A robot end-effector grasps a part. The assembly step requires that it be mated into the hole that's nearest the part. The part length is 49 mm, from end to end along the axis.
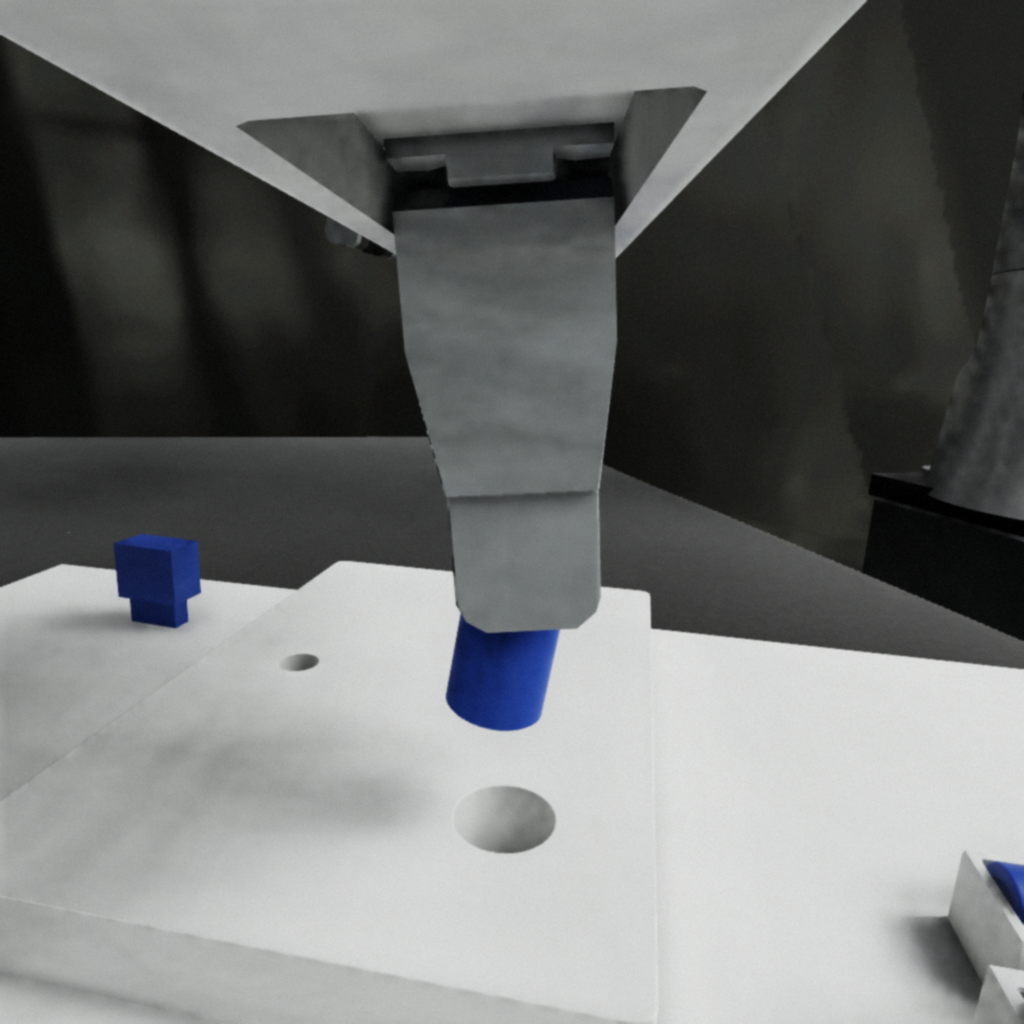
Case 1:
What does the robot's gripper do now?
Swing the part's top 8.2° left, pivoting on its leading end. Move the part 2.5 mm right and 2.5 mm to the near side. Then guide it straight in.
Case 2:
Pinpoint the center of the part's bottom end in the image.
[493, 705]
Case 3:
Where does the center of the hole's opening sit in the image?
[504, 816]
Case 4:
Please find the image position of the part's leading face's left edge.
[445, 696]
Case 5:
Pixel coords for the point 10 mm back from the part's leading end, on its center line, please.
[504, 649]
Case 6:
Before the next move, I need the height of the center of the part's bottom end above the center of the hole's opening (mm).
18.9 mm
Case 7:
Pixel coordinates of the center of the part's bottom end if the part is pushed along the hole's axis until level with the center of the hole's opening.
[489, 806]
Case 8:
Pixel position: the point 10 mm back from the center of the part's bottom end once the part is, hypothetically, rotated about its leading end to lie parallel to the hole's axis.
[495, 648]
